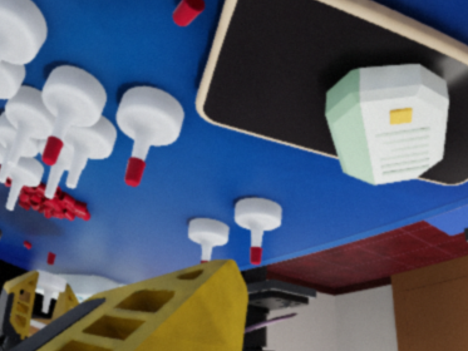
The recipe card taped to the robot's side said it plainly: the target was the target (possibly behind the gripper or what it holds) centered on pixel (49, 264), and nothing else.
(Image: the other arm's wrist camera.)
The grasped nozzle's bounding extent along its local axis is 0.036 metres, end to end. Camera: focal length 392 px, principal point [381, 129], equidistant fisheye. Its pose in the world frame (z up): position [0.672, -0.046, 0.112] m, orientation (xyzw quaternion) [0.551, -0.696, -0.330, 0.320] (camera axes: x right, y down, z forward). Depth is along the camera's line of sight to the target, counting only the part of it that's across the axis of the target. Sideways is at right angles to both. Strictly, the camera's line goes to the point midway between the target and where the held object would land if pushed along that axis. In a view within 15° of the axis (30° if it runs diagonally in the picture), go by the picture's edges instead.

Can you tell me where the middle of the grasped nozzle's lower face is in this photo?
[51, 275]

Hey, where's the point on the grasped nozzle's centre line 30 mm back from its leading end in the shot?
[45, 306]

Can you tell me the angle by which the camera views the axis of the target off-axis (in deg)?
80 deg

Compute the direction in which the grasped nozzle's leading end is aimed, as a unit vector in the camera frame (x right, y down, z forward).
[-0.05, -0.82, 0.58]

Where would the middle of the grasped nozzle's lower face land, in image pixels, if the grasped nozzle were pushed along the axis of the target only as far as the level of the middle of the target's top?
[53, 265]

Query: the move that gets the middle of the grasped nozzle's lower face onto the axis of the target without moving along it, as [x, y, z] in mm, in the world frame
[1.8, 4.1, 0.0]

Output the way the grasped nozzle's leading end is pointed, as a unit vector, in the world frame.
[0.00, -0.03, -1.00]

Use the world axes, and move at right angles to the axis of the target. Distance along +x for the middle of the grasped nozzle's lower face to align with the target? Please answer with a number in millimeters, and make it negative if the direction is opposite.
1.8
